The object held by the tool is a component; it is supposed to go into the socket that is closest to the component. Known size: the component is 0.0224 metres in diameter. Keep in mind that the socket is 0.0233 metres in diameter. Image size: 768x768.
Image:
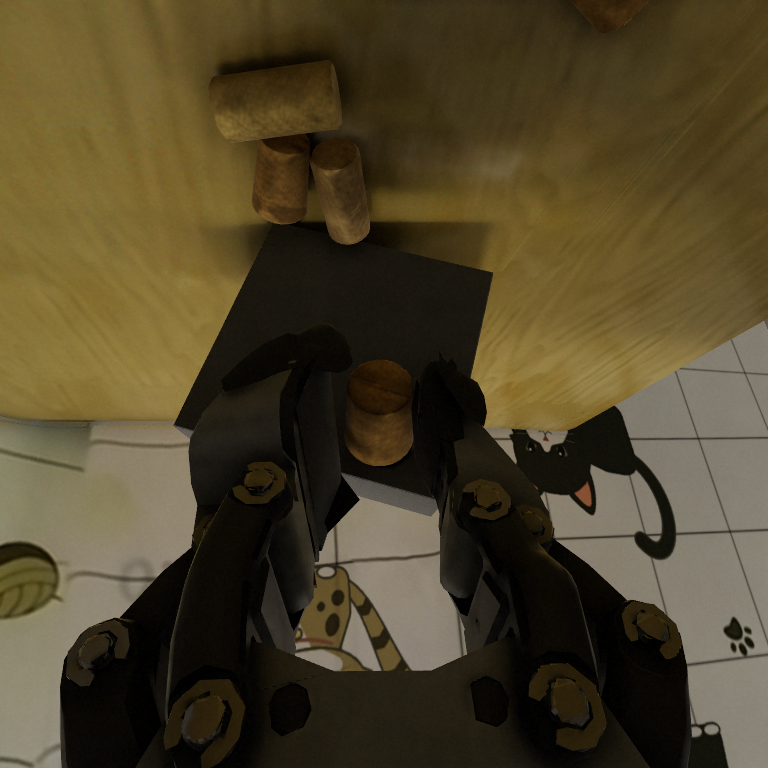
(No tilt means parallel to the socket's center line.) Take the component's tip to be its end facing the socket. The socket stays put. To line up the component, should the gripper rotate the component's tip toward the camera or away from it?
Rotate the tip 7° away from the camera.
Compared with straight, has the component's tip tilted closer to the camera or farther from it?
Closer to the camera.
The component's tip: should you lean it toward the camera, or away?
away
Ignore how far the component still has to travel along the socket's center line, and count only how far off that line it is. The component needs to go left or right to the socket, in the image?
Right
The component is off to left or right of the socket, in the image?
Left
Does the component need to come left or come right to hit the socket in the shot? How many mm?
Right, 1.9 mm
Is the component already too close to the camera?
Yes
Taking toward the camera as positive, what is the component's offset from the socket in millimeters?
5.9 mm
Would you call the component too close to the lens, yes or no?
Yes
